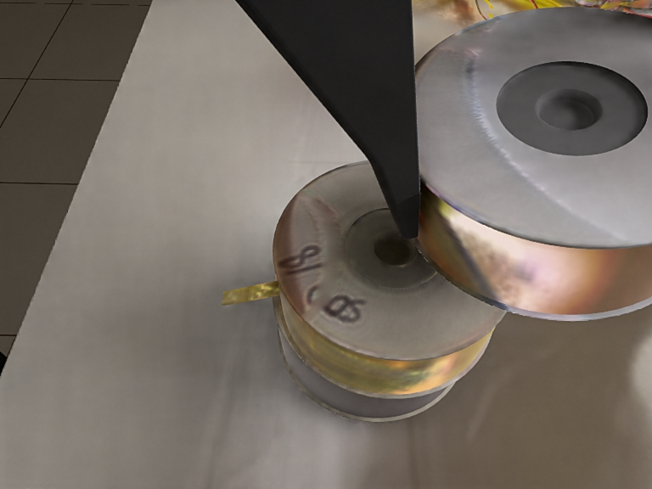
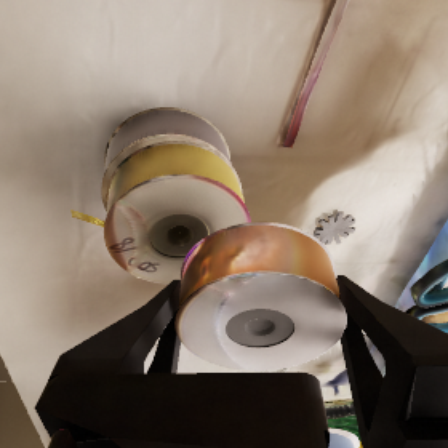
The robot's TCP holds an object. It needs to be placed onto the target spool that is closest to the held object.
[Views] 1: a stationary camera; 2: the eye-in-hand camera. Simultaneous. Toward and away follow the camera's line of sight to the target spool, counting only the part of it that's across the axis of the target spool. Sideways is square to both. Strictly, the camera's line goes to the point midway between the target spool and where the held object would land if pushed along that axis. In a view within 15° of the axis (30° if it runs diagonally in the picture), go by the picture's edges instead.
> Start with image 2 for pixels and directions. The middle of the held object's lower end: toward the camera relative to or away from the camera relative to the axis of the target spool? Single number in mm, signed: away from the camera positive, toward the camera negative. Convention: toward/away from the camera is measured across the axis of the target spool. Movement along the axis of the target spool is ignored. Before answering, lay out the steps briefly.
Image 2: leading end at (257, 280), target spool at (179, 237)
Image 1: leading end at (545, 192), target spool at (395, 245)
Let g be the gap along the axis, d the offset away from image 2's camera, and s the offset to the right in image 2
s ≈ 31.3 mm
In image 2 it looks 22.5 mm out along the axis: 0.68 g + 0.73 d - 0.09 s = 22.5
In image 1 it looks 19.2 mm out along the axis: 0.6 g - 0.71 d + 0.36 s = 19.2
Solving: g = 25.8 mm, d = 10.6 mm
=> +10.6
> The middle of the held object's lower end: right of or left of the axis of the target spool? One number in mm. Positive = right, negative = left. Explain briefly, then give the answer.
Leading end at (257, 280), target spool at (179, 237)
Gap along the axis ≈ 25.6 mm
Pushed straight on, it lands at (246, 240)
Its miss has a component of 65.2 px right
Scale that way ≈ 2.08 px/mm
Offset = 65.2 / 2.08 = 31.3 mm
=> +31.3
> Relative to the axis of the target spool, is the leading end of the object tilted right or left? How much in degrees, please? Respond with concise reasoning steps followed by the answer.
Leading end at (257, 280)
20 mm back along its center line: (259, 316)
If it were straight, that would be at (266, 316)
The difference has a component of 7.5 px left
At about 2.4 px/mm, that's 7.5 / 2.4 = 3.1 mm
Its back end leans asin(3.1 / 20) = 9° that way, so its leading end points right
=> 9° right
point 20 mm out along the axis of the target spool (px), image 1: (404, 198)
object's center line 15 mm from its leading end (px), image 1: (557, 146)
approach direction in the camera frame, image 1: [-0.01, 0.60, 0.80]
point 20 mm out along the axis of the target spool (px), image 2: (183, 268)
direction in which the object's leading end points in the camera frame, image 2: [0.01, -0.74, 0.67]
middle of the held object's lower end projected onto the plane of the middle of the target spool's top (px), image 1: (514, 254)
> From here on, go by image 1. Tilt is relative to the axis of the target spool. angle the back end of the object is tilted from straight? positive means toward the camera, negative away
+4°
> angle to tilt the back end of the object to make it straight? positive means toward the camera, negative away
-4°
